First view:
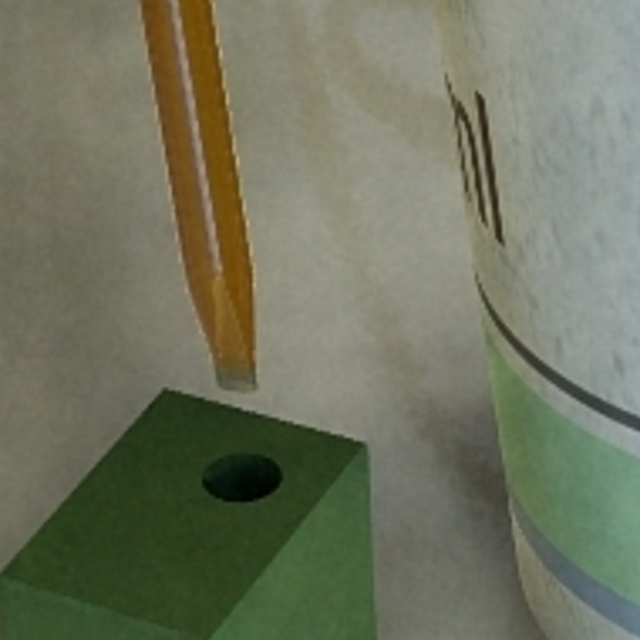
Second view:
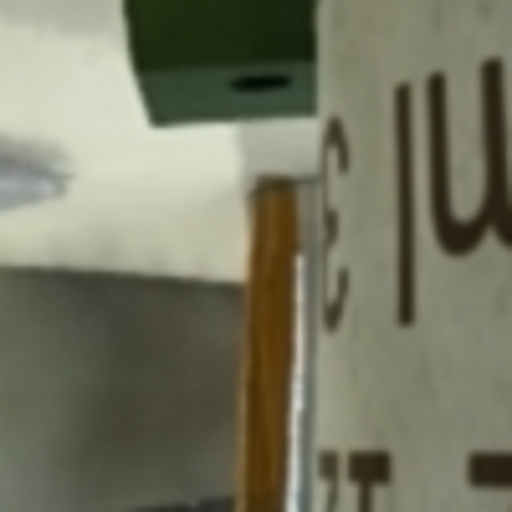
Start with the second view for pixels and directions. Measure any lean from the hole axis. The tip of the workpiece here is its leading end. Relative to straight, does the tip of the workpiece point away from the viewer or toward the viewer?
away

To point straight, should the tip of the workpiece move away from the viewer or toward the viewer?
toward

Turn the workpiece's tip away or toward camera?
toward

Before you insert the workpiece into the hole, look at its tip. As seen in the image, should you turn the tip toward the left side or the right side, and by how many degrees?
The left side, 7 degrees
